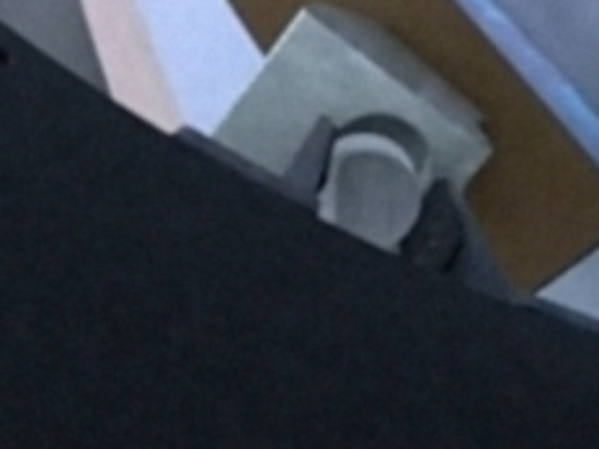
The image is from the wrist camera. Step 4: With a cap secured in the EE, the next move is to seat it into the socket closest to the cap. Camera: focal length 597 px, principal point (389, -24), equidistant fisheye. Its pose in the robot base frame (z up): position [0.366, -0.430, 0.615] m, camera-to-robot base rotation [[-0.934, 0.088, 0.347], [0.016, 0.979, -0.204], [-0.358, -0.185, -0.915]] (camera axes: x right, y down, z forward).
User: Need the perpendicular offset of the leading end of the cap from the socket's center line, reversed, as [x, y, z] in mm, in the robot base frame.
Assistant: [-4.3, -2.9, -1.1]
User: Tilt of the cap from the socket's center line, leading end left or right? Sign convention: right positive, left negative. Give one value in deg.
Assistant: 1
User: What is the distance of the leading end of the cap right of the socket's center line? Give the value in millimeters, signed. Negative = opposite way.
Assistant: -4
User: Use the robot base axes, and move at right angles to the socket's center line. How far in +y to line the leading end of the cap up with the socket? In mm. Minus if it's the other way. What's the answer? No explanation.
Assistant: -3
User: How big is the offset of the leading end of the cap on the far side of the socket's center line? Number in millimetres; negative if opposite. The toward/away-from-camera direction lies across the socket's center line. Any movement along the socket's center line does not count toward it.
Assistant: 3
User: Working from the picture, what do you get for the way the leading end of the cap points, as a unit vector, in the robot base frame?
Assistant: [0.37, -0.23, -0.90]
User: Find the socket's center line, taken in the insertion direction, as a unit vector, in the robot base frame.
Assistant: [0.38, -0.23, -0.90]
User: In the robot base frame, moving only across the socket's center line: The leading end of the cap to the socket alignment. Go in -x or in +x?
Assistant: -x
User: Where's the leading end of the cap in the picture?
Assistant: (364, 182)
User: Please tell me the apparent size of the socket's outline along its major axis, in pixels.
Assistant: 109 px
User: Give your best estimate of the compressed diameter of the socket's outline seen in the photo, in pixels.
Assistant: 100 px
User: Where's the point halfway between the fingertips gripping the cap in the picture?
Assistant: (368, 184)
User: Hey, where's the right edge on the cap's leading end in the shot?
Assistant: (415, 180)
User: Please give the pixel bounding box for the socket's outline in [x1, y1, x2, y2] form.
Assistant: [323, 113, 431, 213]
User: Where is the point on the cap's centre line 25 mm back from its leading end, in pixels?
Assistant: (363, 214)
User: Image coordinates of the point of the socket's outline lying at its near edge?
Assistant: (376, 113)
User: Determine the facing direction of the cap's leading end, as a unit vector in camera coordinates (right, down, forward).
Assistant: [-0.03, -0.02, 1.00]
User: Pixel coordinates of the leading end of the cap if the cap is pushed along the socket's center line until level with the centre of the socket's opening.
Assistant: (364, 173)
